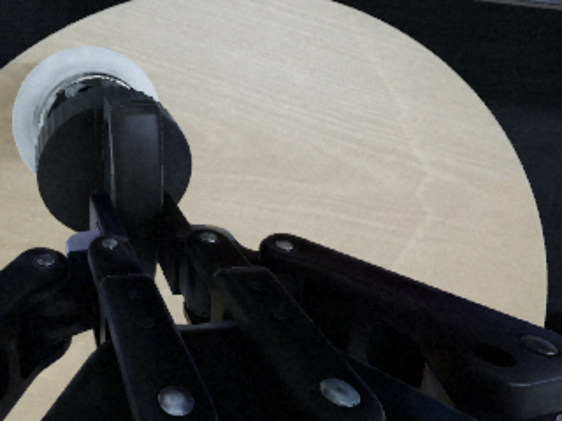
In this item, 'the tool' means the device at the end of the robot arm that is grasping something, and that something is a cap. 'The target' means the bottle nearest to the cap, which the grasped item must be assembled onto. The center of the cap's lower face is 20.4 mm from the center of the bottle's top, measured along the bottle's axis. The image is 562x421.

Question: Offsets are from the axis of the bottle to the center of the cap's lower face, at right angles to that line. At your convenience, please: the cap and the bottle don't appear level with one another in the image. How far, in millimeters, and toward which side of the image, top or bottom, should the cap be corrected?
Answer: Toward the top, 8.1 mm
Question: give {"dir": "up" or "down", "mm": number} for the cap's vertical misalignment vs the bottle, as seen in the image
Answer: {"dir": "down", "mm": 8.1}
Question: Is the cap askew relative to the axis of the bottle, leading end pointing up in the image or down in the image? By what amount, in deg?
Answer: 17° up
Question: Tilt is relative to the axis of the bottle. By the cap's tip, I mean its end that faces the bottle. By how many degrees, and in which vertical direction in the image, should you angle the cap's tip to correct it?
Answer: 17° down
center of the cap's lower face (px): (107, 153)
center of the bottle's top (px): (96, 130)
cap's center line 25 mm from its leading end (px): (116, 180)
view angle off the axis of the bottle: 11°
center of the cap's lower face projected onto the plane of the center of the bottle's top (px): (100, 146)
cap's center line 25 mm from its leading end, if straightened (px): (116, 163)
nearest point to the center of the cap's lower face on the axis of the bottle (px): (101, 136)
